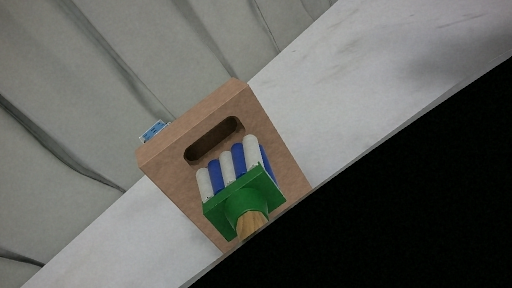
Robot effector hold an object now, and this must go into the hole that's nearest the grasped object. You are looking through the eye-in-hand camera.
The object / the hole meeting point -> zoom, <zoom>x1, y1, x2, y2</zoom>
<zoom>140, 50, 370, 280</zoom>
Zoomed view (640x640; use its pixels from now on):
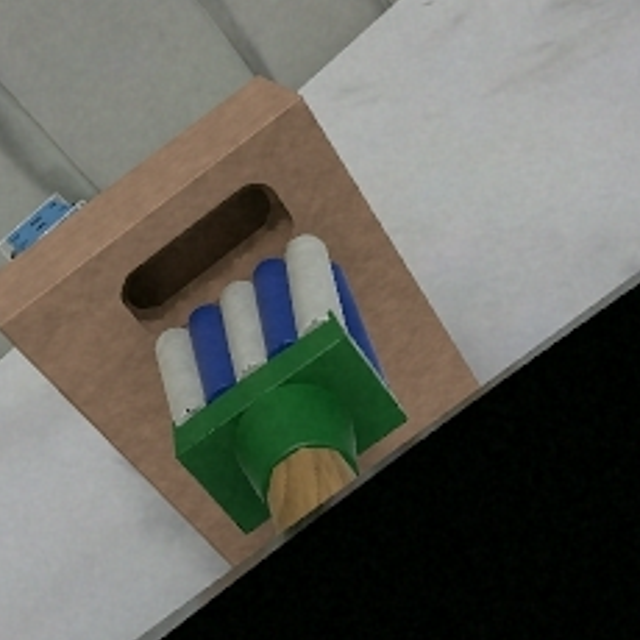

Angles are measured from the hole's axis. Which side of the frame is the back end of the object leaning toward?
Left

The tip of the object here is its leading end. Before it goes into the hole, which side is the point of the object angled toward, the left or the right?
It's angled toward the right.

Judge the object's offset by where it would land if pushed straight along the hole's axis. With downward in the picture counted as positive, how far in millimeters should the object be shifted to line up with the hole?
-2 mm

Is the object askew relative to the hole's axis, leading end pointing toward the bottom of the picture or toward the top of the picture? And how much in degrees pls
down, 2°

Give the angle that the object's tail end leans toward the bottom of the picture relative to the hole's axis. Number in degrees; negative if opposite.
-2

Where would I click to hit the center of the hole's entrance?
(209, 259)

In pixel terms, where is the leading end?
(250, 311)

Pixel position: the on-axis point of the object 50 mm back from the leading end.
(291, 428)

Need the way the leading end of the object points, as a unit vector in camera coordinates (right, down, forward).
[-0.20, -0.32, 0.93]

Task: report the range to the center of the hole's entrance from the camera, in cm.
21.3 cm

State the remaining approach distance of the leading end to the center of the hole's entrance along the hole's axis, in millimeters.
26 mm

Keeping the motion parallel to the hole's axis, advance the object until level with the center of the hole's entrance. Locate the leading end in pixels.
(213, 268)

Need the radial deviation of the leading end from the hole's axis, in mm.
3 mm
